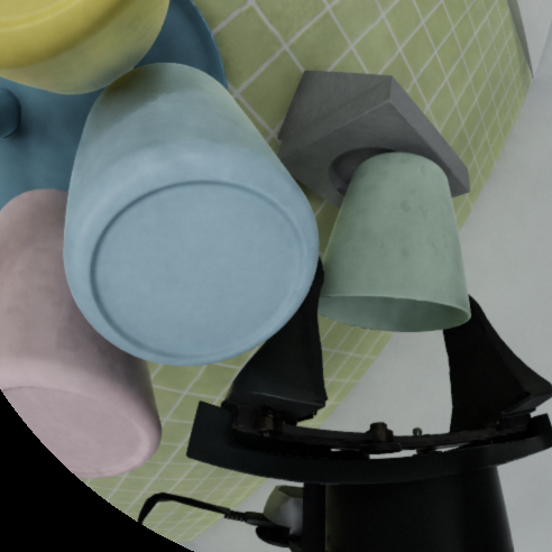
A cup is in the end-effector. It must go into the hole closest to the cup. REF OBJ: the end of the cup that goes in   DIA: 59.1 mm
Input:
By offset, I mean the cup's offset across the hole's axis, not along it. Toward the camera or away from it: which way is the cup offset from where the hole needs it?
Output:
Toward
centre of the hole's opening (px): (376, 180)
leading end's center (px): (400, 180)
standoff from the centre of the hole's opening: 3.6 mm
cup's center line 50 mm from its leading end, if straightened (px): (395, 257)
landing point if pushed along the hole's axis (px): (400, 176)
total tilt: 1°
